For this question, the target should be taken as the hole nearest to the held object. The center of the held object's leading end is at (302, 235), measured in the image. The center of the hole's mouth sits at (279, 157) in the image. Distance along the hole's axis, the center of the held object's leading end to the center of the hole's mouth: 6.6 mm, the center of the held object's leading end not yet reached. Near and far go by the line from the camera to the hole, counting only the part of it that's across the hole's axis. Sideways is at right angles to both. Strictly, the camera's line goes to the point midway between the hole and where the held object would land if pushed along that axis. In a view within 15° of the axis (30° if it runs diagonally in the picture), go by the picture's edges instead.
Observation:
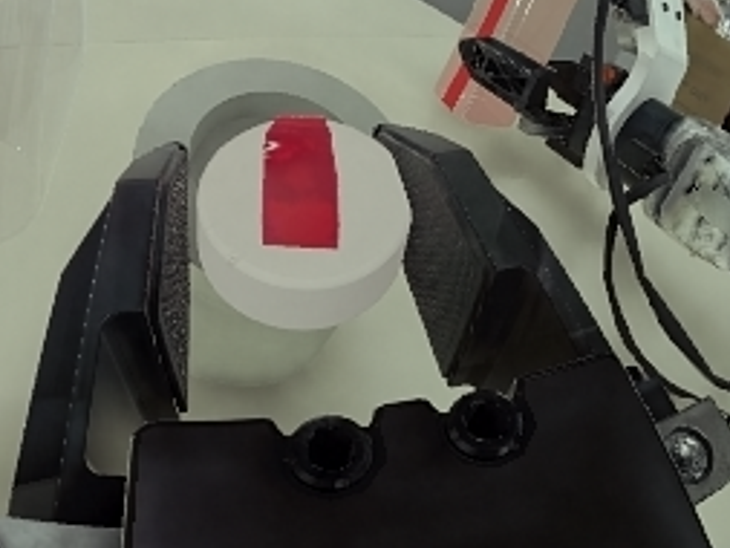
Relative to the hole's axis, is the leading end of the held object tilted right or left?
right

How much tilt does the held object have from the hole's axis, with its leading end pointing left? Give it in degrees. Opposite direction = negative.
-11

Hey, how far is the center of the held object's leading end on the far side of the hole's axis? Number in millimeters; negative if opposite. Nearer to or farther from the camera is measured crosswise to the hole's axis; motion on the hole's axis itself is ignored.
-21.1

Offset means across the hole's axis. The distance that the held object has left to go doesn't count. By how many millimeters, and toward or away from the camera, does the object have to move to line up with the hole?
21.1 mm away from the camera.

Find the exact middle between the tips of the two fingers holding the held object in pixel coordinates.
(293, 140)

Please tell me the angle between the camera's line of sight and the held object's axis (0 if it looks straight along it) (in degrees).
34°

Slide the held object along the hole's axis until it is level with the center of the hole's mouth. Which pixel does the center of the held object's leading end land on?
(295, 250)
